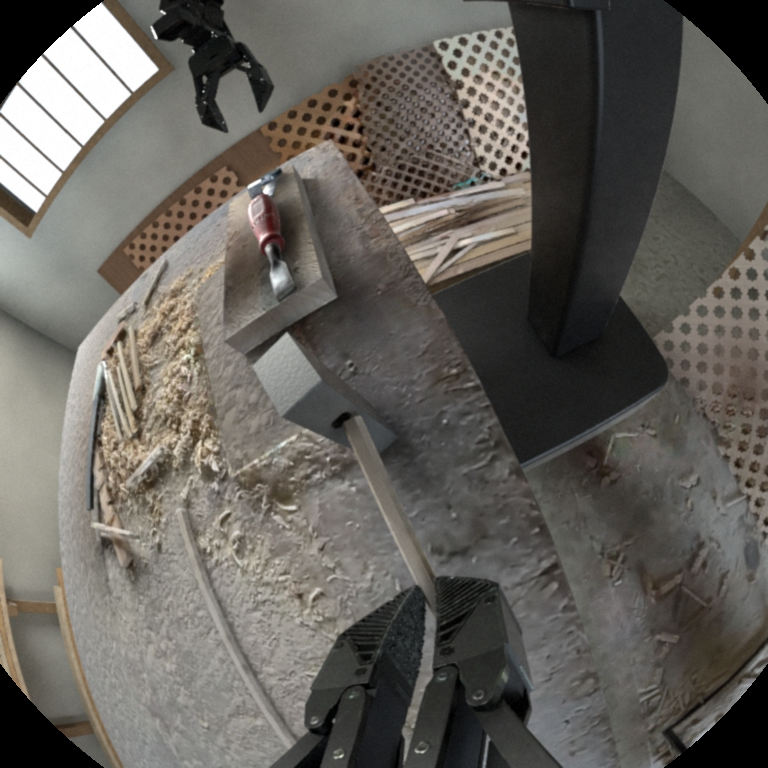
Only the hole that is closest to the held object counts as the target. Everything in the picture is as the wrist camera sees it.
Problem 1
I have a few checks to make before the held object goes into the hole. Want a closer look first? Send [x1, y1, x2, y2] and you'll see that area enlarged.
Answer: [300, 380, 400, 480]
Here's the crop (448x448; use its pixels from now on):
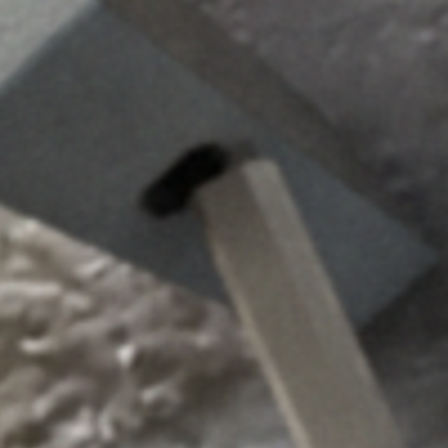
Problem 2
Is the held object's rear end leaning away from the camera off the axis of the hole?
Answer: Yes
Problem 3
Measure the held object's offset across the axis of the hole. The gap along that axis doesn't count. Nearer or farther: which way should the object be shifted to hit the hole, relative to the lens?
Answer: Nearer
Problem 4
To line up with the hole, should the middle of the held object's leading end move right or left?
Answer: Left
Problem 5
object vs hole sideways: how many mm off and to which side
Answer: 4 mm, right
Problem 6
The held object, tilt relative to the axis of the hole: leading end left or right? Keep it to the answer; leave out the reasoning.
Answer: Right
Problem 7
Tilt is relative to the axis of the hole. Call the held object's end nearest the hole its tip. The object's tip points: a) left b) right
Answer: b
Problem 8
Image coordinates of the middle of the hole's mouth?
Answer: (185, 181)
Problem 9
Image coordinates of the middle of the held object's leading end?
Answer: (232, 181)
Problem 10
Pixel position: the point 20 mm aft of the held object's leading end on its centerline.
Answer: (300, 334)
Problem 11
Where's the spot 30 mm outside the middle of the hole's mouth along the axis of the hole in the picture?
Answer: (331, 372)
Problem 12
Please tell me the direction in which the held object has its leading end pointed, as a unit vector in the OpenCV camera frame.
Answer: [-0.42, -0.85, 0.31]
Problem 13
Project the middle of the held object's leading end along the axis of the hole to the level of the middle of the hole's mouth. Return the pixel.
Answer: (219, 165)
